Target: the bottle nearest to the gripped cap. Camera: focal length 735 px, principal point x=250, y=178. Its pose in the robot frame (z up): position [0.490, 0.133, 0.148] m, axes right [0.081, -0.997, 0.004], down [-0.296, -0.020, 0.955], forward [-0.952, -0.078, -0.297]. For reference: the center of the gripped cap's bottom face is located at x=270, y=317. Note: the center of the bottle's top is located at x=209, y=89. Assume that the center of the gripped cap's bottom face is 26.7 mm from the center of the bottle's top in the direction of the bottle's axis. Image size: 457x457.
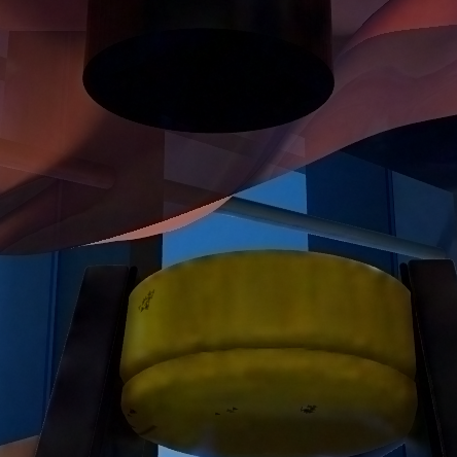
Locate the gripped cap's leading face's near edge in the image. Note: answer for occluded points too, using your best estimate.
x=276, y=249
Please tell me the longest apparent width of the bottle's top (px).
252 px
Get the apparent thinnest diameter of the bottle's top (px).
105 px
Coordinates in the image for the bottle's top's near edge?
x=203, y=27
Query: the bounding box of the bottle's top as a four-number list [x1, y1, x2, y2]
[81, 28, 333, 133]
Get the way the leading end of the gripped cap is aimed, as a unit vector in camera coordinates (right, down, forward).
[0.01, -0.83, 0.56]
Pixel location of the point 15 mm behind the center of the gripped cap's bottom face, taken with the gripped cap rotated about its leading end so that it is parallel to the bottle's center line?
x=271, y=431
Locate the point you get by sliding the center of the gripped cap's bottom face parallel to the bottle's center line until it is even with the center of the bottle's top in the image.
x=268, y=138
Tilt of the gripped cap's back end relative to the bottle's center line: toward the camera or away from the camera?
toward
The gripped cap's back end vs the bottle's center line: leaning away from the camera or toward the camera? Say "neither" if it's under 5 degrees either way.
toward
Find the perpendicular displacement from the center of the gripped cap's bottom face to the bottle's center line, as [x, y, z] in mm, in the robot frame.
[17.3, 9.3, 0.0]
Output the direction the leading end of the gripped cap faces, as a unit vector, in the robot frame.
[-0.29, -0.04, -0.96]
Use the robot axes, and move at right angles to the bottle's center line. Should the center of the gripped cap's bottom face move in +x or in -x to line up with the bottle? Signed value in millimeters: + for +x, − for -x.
17.3
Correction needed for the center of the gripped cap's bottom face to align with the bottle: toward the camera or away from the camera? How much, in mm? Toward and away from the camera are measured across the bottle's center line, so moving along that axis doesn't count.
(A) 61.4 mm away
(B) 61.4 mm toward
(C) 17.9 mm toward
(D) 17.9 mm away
C
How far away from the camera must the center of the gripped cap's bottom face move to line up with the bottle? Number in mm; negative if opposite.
-17.9
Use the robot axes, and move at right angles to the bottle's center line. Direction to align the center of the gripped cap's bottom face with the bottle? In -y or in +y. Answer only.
+y
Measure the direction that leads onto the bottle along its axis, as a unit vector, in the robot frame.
[0.00, 0.00, -1.00]
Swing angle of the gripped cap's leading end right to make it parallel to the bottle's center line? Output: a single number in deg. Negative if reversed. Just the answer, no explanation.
-1
